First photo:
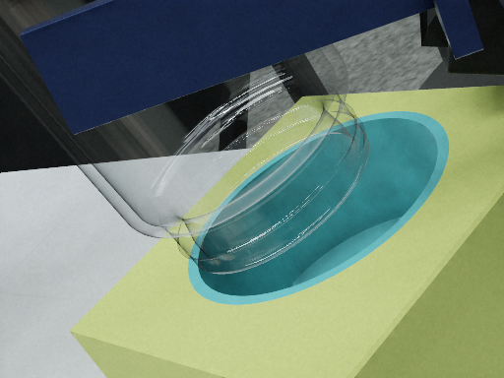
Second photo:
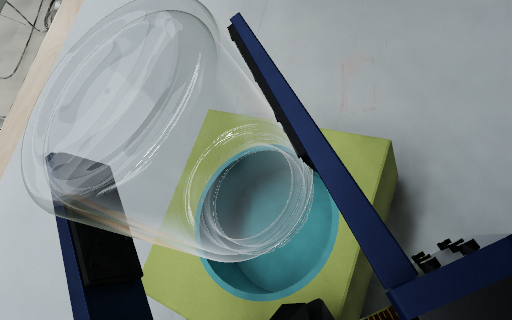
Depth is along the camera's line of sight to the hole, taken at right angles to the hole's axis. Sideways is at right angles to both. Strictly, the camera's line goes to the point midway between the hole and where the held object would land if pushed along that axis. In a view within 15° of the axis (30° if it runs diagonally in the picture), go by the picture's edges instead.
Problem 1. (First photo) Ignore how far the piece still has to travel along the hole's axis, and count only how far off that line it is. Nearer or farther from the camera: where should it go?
nearer
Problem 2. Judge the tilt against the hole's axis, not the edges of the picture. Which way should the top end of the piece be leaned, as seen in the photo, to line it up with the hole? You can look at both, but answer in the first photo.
Right
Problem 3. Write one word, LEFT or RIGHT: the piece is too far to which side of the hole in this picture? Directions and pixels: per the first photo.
LEFT
